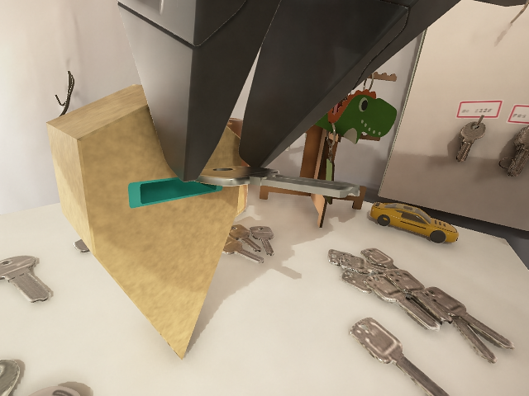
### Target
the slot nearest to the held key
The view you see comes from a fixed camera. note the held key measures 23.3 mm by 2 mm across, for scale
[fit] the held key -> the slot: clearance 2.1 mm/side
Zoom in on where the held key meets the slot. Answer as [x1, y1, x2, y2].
[130, 40, 440, 350]
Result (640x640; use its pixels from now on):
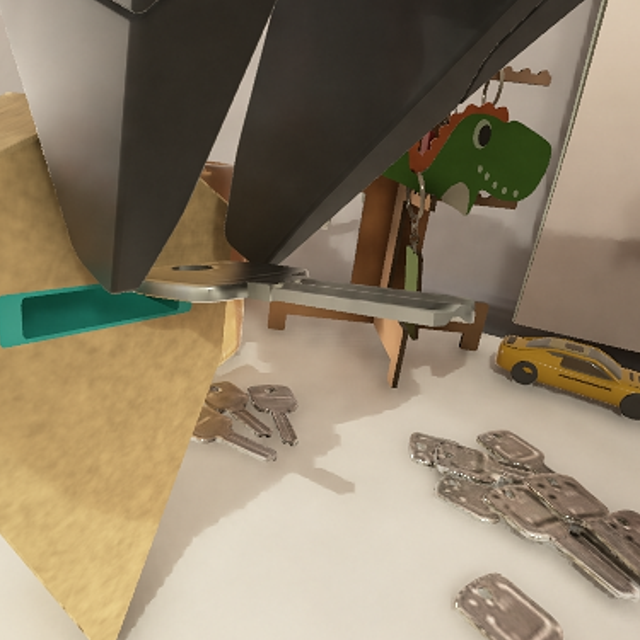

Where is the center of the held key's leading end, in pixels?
(170,271)

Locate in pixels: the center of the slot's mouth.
(111,305)

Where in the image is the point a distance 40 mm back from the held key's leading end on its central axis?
(406,304)

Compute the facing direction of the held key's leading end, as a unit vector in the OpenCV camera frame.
[-0.76, -0.16, 0.64]

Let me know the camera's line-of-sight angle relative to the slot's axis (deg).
36 deg

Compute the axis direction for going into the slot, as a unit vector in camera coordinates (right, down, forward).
[-0.75, -0.30, 0.58]

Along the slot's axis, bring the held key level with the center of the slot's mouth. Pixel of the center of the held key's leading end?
(144,261)

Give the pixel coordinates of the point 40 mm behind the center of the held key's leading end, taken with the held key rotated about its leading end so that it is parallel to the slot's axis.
(401,358)

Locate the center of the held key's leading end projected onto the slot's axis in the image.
(136,317)

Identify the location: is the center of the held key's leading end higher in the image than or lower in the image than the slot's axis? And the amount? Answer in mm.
higher, 8.7 mm

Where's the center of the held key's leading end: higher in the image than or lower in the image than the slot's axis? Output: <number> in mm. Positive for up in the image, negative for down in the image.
8.7

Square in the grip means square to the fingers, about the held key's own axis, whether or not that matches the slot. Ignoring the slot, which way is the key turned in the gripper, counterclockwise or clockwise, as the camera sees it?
It's turned clockwise in the gripper.

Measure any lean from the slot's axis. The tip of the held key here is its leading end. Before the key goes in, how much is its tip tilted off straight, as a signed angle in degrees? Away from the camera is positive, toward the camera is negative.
+5°

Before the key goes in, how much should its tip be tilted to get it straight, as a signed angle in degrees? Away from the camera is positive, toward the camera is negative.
-5°

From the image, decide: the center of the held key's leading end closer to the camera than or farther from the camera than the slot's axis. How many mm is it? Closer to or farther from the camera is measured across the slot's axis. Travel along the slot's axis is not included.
farther, 2.3 mm

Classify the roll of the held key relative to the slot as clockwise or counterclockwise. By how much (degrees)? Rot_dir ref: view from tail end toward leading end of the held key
counterclockwise, 1 deg

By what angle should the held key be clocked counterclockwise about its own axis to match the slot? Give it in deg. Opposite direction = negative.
-1

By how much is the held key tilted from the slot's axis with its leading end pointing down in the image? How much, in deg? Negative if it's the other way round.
7

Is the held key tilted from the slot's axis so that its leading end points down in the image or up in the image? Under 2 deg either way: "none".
down
